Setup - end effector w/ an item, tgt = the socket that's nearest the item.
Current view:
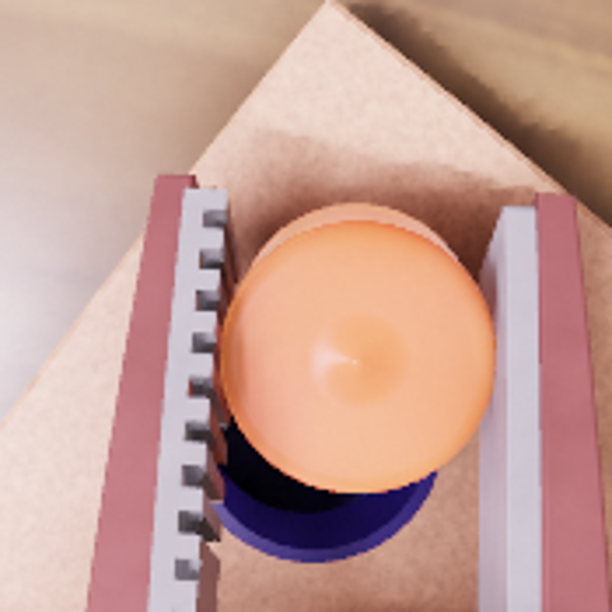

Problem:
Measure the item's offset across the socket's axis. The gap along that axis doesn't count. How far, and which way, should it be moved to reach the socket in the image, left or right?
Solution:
4.5 mm left
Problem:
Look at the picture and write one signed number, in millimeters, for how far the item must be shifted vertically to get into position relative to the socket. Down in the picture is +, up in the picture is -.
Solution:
+15.6 mm
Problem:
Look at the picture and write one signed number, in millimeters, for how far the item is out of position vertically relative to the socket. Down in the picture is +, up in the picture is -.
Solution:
-15.6 mm
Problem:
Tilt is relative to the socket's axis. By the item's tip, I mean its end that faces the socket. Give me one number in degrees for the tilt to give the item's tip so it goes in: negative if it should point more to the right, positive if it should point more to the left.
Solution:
+5.4°
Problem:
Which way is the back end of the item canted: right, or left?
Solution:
It's canted left.
